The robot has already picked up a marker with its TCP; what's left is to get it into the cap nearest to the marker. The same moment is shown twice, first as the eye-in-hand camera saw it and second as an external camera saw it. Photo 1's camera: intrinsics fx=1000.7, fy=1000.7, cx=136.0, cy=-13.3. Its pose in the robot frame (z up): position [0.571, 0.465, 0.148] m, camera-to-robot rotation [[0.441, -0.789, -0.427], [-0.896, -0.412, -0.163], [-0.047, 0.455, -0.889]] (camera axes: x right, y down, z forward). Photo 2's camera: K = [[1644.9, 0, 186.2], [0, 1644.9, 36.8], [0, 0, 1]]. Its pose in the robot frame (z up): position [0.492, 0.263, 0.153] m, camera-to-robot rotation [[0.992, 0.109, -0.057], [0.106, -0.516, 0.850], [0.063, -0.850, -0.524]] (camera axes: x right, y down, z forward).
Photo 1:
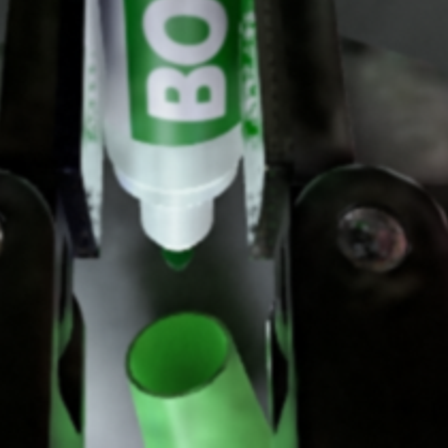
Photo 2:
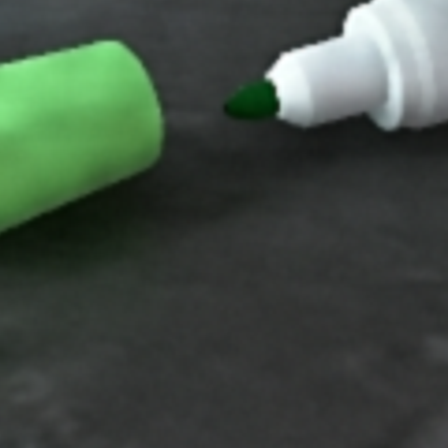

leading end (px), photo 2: (225, 110)

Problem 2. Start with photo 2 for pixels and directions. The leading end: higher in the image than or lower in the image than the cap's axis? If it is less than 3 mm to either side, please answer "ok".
lower
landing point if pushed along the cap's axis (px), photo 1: (198, 331)
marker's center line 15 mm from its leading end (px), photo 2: (341, 77)
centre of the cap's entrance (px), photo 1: (178, 352)
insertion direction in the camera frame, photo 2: [-0.82, 0.26, -0.51]
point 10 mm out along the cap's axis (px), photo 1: (160, 299)
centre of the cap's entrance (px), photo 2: (125, 104)
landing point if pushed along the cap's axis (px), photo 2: (138, 140)
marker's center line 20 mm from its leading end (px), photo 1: (175, 156)
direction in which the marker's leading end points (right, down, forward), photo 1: [0.04, 0.83, 0.56]

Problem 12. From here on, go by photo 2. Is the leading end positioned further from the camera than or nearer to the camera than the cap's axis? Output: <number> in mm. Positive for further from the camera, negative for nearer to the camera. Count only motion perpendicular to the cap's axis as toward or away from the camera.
-0.2
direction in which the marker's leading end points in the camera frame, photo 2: [-0.93, 0.25, -0.28]

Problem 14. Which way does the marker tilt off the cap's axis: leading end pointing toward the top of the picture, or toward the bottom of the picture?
up

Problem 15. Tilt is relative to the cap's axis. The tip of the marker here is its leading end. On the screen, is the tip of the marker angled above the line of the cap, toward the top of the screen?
Yes
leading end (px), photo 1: (178, 266)

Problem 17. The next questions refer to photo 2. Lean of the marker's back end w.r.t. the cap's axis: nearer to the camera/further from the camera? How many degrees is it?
14.1° nearer

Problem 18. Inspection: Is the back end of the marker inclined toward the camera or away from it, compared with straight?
The back end is inclined 14.1° toward the camera.

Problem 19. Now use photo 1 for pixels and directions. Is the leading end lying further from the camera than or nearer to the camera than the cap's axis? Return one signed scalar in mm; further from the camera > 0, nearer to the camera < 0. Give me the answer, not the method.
2.3

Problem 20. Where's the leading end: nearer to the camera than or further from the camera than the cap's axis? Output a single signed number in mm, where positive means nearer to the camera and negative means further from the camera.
-2.3
